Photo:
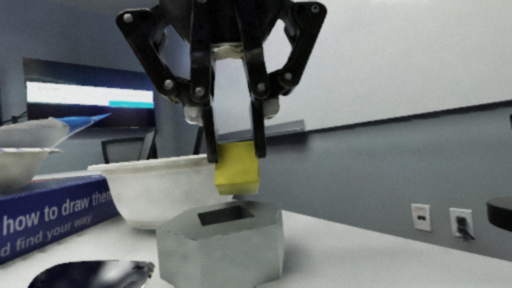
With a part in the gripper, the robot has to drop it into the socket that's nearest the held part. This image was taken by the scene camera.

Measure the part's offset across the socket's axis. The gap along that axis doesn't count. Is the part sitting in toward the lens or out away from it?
out
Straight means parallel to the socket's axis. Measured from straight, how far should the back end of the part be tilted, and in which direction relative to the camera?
24°, toward the camera
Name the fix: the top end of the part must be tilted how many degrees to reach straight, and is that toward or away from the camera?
24 degrees toward the camera
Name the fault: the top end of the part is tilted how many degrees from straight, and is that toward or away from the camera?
24 degrees away from the camera
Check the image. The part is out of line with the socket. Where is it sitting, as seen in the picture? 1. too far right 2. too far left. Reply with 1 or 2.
1
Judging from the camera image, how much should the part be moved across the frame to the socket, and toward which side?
10 mm toward the left
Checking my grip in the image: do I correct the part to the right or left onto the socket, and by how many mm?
Left, 10 mm
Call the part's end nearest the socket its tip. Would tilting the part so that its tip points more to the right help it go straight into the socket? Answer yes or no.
yes
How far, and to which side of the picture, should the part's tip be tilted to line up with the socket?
4° to the right
